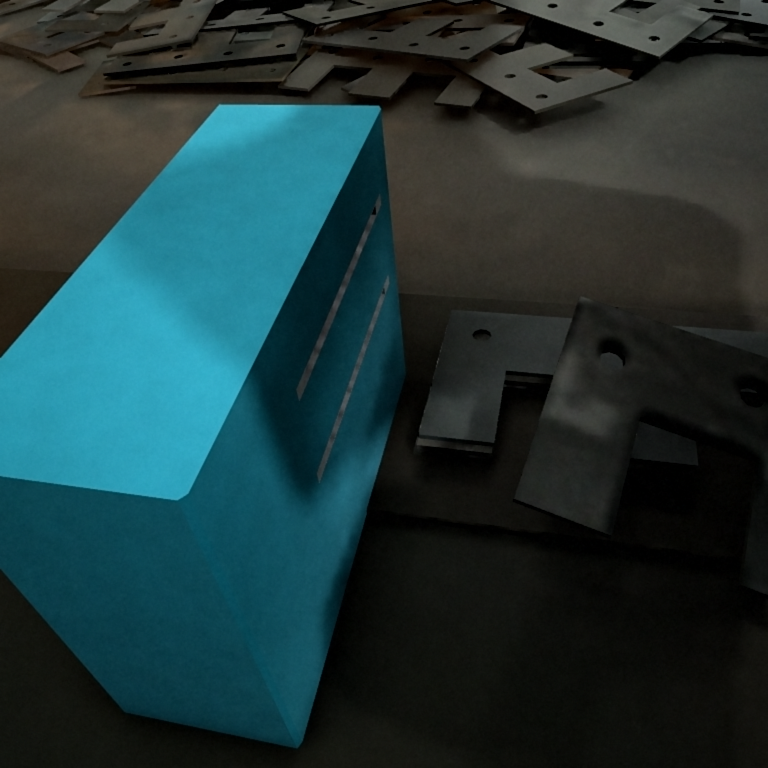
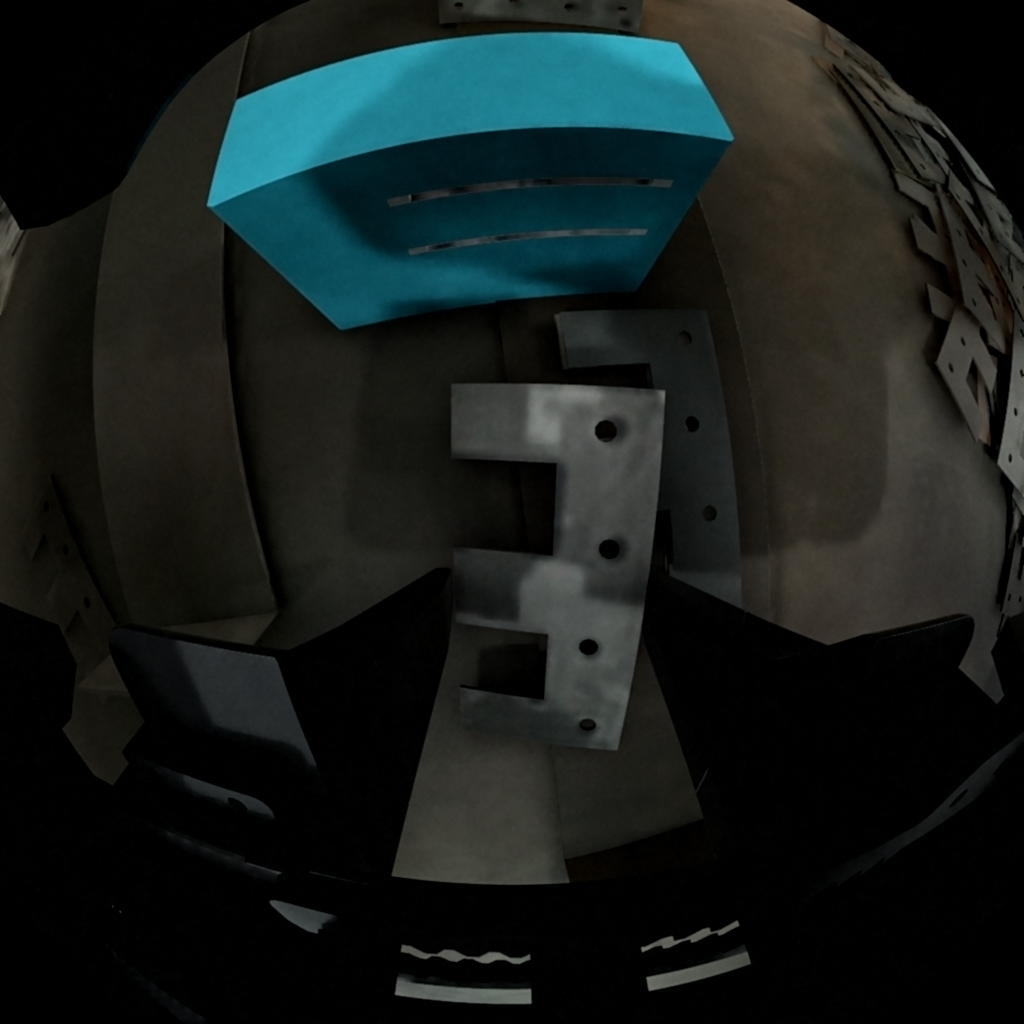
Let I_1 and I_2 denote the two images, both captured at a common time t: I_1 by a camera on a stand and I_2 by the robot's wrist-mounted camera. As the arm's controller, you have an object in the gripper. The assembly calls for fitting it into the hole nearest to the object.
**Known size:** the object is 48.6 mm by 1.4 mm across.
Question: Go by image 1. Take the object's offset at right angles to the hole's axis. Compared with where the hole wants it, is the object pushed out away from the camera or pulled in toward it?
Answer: Pushed out

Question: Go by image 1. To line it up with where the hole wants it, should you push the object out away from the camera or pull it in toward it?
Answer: Pull in

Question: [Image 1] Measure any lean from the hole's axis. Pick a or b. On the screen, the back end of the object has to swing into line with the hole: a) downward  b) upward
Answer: b

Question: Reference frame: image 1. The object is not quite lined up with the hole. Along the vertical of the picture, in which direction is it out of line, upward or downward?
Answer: Downward

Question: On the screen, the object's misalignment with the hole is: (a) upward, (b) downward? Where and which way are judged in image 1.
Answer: (b) downward

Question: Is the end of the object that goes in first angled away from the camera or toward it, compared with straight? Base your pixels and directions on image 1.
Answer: toward

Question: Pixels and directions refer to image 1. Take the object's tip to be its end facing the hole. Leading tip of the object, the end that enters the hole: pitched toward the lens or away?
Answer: Toward the lens
